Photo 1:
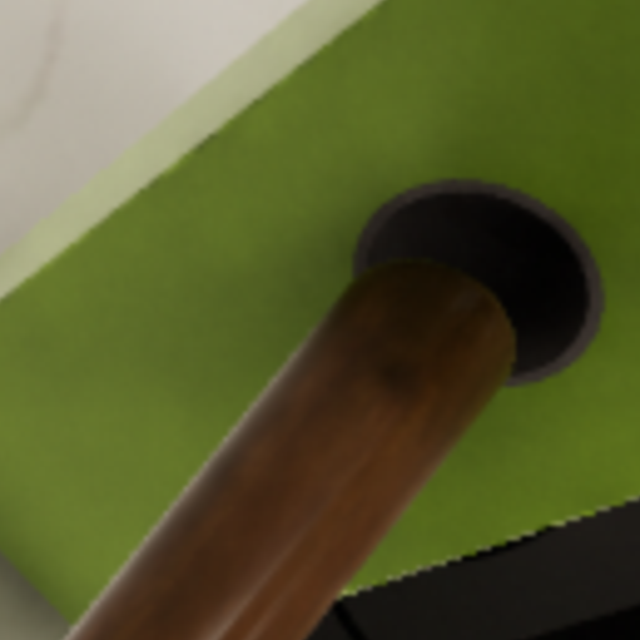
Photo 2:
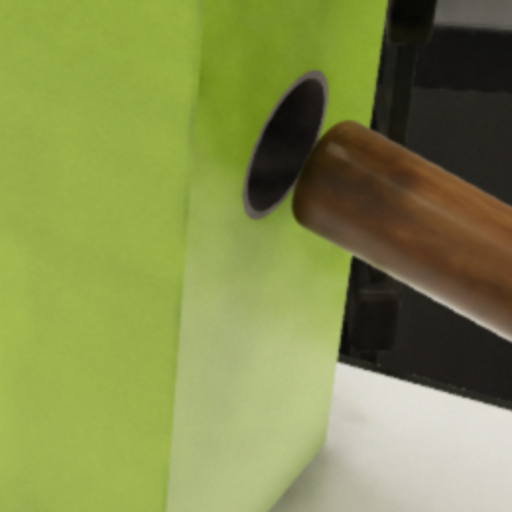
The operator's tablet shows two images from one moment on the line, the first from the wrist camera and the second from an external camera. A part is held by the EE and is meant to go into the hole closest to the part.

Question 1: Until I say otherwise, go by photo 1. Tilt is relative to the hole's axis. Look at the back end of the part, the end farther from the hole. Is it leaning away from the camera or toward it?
Away

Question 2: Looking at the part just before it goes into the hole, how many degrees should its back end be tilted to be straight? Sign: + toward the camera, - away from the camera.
+3.3°

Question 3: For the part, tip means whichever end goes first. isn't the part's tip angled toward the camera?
yes

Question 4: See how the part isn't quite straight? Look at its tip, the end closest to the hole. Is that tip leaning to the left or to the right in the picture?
Right

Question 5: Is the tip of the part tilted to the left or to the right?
The tip is tilted to the right.

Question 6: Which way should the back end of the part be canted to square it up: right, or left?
It should be canted right.

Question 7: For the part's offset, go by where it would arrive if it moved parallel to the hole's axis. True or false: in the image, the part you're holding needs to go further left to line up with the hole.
False

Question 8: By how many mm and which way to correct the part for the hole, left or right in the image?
0.9 mm right
